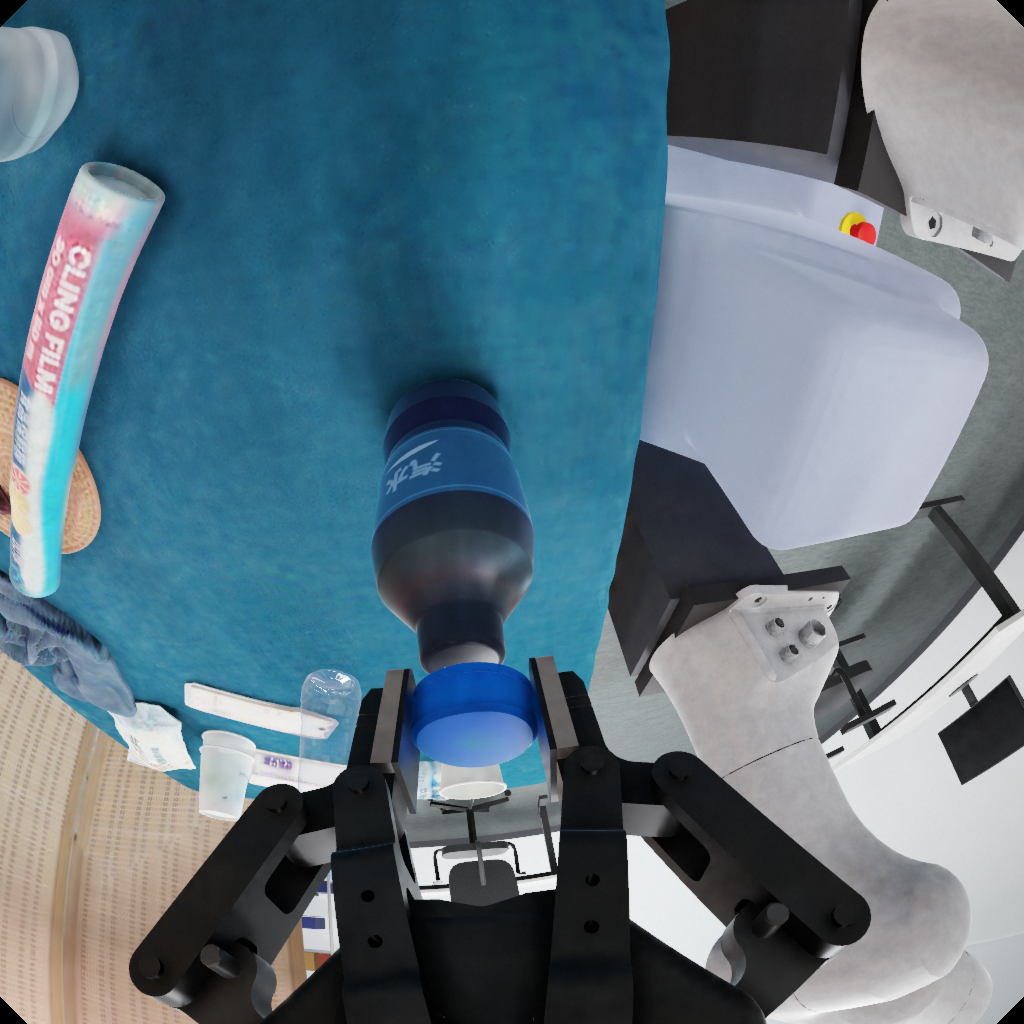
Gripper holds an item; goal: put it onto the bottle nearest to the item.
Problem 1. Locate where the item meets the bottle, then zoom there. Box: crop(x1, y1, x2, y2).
crop(350, 570, 570, 790)
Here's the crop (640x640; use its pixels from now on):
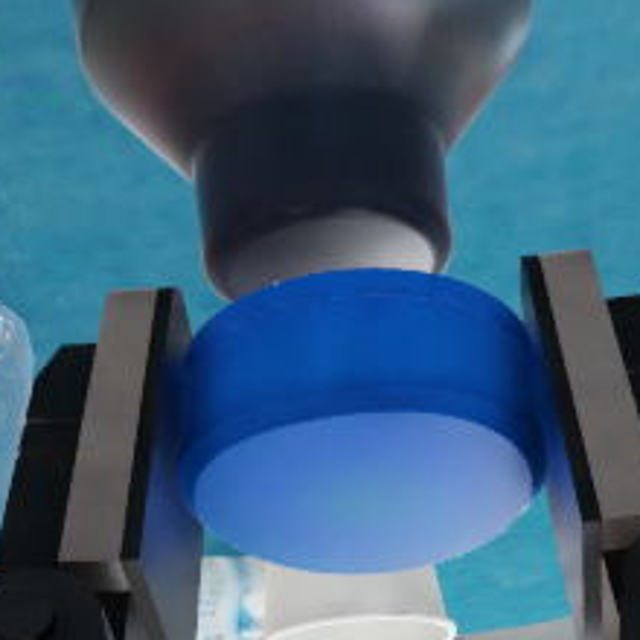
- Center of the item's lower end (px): x=358, y=373
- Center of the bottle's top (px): x=329, y=272
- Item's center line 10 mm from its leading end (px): x=364, y=456
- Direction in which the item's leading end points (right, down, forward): [-0.11, -0.52, 0.85]
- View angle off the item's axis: 53°
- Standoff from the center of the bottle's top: 1.68 cm
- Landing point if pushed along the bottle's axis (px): x=342, y=230
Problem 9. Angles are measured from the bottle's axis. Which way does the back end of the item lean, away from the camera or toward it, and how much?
Toward the camera, 11 degrees.
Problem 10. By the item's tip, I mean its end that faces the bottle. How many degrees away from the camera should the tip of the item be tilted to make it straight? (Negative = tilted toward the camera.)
-11°
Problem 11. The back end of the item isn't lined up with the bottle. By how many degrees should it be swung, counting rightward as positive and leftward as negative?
+2°
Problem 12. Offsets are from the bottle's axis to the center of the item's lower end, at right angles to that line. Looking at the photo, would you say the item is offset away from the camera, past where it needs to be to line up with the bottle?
No
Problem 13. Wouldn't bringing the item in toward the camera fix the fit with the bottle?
No
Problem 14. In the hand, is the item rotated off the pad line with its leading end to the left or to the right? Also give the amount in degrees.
0°
